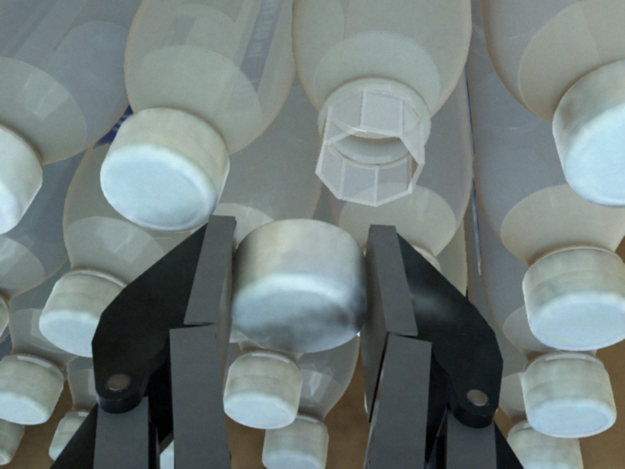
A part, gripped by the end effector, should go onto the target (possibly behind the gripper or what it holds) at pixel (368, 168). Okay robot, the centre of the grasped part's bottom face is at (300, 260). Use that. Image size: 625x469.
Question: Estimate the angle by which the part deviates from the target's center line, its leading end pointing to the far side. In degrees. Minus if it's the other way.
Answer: 0
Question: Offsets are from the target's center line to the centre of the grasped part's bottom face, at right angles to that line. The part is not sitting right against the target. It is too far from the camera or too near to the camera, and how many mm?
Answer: Too far from the camera, by 17 mm.
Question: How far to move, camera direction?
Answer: 17 mm toward the camera.
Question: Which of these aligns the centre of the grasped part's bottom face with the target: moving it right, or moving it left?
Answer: Right
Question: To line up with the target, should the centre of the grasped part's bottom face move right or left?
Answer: Right
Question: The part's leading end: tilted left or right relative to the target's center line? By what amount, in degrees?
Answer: Left, 6°
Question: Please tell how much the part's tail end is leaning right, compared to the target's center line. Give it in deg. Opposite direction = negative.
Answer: 6
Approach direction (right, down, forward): [0.11, -0.75, 0.66]
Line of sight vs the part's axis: 52°
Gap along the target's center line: 1.8 cm
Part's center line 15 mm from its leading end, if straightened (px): (292, 310)
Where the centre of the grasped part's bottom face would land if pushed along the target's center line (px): (308, 209)
